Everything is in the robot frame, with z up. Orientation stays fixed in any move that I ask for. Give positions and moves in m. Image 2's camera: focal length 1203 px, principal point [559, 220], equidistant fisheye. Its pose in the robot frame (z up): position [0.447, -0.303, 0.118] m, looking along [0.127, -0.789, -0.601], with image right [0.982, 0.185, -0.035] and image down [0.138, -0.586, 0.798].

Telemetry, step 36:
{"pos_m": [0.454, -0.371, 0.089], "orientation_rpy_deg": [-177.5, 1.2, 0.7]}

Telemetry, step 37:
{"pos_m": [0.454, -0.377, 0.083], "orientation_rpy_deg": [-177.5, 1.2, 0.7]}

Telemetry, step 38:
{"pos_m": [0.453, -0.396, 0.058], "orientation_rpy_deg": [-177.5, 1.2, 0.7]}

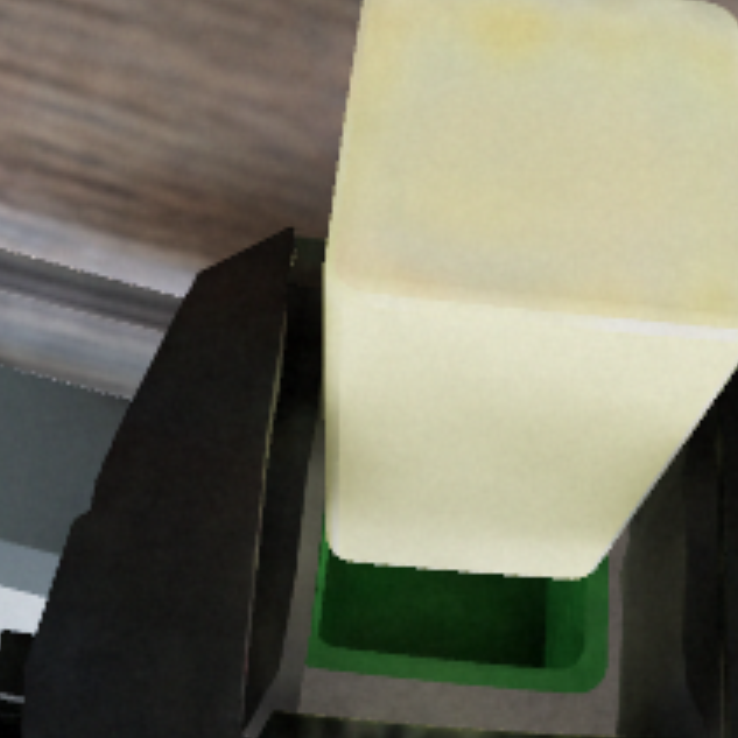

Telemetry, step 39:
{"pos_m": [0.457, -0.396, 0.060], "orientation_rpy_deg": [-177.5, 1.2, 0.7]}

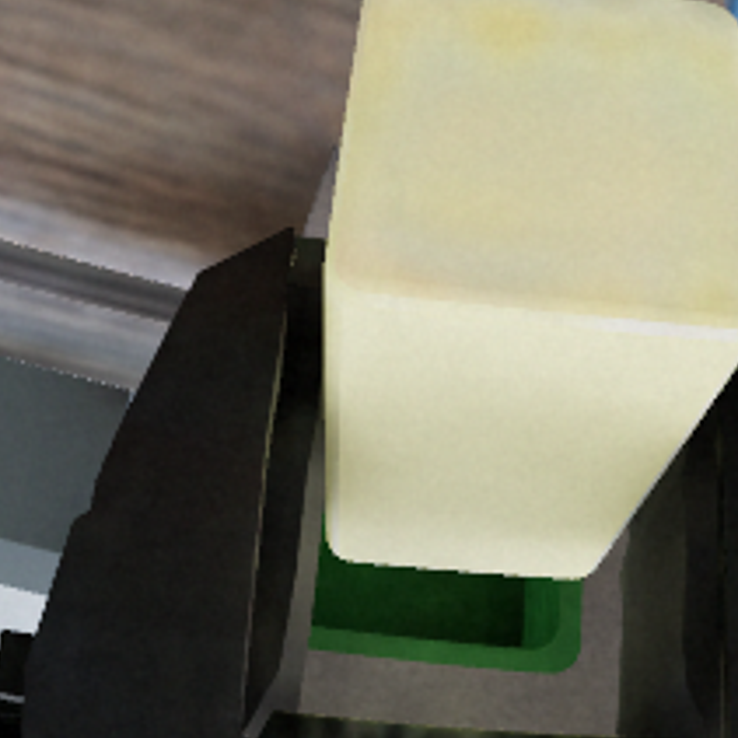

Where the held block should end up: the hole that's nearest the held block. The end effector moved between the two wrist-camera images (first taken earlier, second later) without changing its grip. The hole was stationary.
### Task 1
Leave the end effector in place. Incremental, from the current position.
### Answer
[0.000, 0.000, 0.000]

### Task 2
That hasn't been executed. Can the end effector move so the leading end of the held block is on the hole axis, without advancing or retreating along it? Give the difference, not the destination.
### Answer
[-0.002, 0.000, 0.000]
